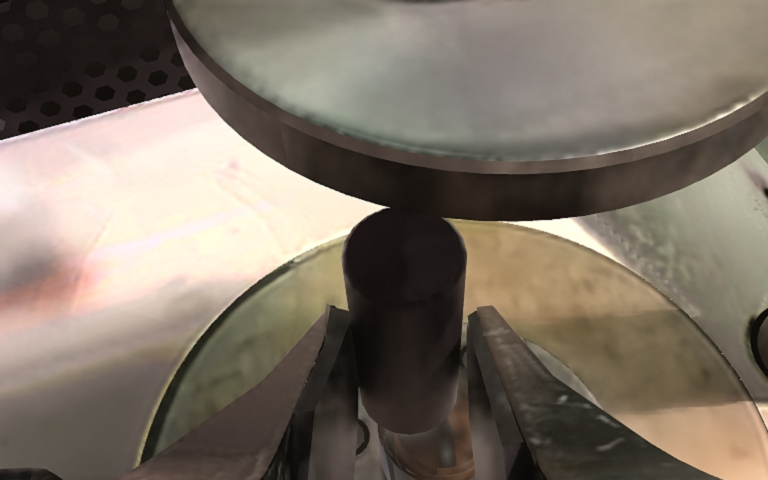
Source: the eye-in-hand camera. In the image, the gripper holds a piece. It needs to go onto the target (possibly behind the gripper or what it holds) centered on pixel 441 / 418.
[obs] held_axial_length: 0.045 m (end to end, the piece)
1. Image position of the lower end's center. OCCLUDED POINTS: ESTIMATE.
(408, 390)
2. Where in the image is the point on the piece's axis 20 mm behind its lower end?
(406, 337)
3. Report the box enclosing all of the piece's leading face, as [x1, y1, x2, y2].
[360, 347, 457, 436]
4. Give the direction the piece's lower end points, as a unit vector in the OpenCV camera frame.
[0.04, 0.58, 0.81]
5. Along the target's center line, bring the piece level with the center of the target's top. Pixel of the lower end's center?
(409, 403)
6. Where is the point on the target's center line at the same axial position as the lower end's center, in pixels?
(442, 405)
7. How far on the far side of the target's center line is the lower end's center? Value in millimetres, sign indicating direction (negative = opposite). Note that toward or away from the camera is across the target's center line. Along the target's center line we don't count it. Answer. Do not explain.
3
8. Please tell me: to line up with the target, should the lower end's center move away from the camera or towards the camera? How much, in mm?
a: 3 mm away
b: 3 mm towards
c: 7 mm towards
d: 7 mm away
b
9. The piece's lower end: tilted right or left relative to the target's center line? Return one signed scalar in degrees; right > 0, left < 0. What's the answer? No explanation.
0
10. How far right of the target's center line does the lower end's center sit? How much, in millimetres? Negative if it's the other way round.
-6
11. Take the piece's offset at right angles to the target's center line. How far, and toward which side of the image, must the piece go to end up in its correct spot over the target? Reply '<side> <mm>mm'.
right 6mm
